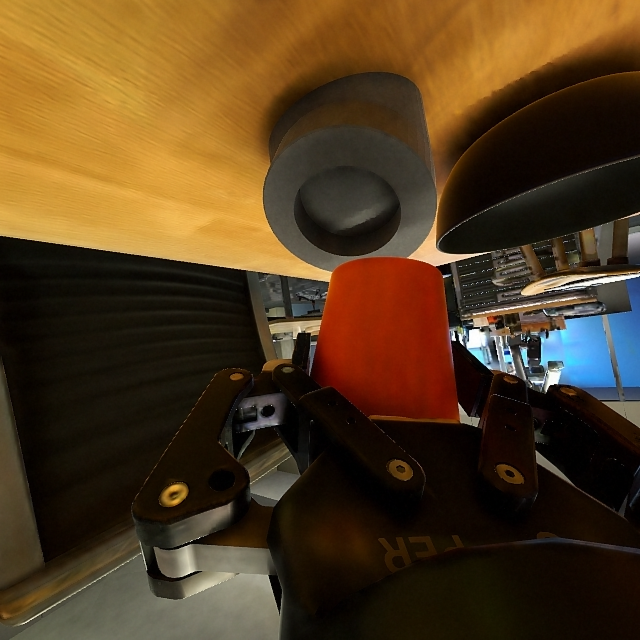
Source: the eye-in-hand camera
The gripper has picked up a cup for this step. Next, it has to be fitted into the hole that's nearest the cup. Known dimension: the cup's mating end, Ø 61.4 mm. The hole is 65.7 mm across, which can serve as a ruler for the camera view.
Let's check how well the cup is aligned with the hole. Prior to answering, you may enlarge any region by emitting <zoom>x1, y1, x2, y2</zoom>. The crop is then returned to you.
<zoom>170, 120, 550, 500</zoom>
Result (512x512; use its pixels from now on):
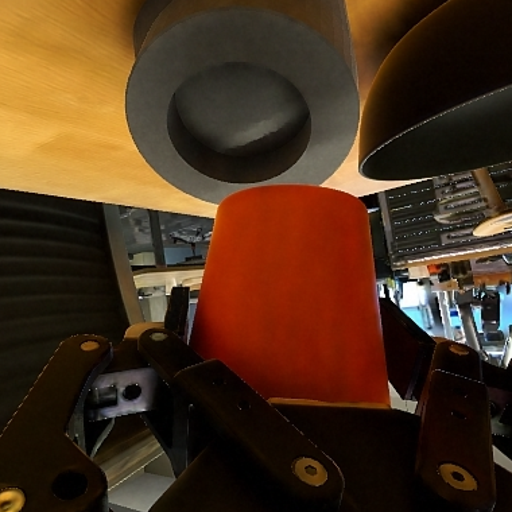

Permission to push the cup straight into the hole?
No. Swing the cup's tail end 3° left and 26° closer to the camera, pivoting on its leading end. Move the cup 26 mm left. Then push it straight in.
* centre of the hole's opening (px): (237, 131)
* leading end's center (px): (290, 205)
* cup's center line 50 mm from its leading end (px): (283, 333)
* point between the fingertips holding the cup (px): (273, 304)
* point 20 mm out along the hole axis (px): (231, 162)
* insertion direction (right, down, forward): [0.16, -0.84, 0.53]
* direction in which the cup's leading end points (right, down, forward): [0.08, -0.99, 0.11]
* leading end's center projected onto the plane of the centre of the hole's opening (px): (293, 135)
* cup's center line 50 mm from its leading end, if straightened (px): (283, 319)
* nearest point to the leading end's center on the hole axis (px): (225, 199)
